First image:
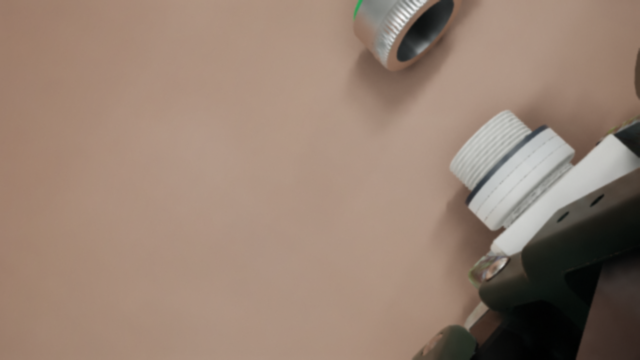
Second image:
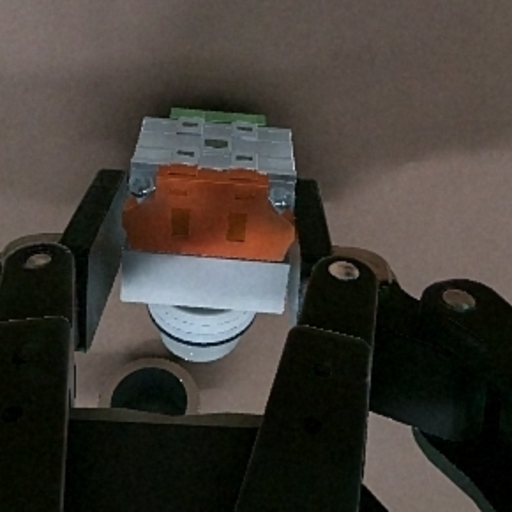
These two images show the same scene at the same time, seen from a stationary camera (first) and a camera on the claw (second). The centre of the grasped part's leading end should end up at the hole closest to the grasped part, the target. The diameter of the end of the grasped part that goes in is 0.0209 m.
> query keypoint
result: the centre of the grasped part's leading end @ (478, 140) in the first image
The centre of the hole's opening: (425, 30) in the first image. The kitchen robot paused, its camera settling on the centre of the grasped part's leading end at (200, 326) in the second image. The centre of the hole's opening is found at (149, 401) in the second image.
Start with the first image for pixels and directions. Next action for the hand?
Move the grasped part 11 mm up in the image and 6 mm away from the camera. Then push it straight in.
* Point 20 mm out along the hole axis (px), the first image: (479, 78)
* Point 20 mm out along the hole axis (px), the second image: (150, 349)
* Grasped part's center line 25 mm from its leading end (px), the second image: (206, 249)
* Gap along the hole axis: 32 mm
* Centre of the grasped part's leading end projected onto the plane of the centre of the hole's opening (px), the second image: (194, 414)
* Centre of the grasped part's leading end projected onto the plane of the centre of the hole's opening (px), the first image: (390, 57)
